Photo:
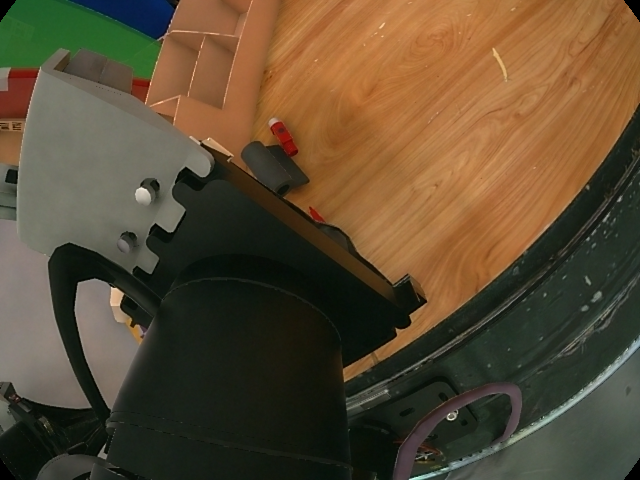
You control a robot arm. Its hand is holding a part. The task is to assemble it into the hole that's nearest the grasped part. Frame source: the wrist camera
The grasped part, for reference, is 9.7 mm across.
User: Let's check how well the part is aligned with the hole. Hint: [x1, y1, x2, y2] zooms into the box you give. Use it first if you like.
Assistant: [240, 140, 340, 240]
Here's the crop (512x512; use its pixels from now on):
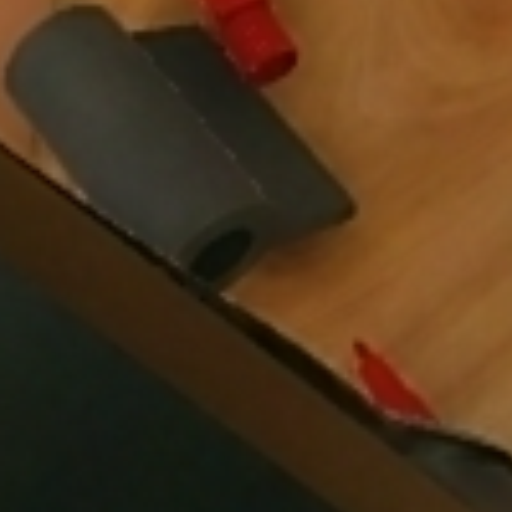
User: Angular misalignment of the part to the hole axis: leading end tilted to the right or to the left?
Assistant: Right
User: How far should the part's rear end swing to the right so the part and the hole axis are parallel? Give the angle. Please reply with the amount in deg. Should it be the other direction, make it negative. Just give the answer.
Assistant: 6
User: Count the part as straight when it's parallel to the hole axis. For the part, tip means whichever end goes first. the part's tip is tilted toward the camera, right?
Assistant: no
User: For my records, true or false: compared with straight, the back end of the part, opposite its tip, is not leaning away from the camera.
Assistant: True
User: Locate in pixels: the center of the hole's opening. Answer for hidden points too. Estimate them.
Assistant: [221, 256]
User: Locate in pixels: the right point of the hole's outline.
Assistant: [252, 231]
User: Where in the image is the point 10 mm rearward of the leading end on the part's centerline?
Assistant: [387, 389]
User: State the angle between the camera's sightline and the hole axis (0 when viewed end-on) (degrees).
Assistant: 64°
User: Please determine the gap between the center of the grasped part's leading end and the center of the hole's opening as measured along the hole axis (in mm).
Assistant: 23.7 mm
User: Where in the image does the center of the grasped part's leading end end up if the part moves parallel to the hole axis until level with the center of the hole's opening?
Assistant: [263, 228]
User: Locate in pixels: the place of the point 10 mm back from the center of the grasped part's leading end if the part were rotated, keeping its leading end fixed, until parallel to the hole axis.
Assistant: [397, 391]
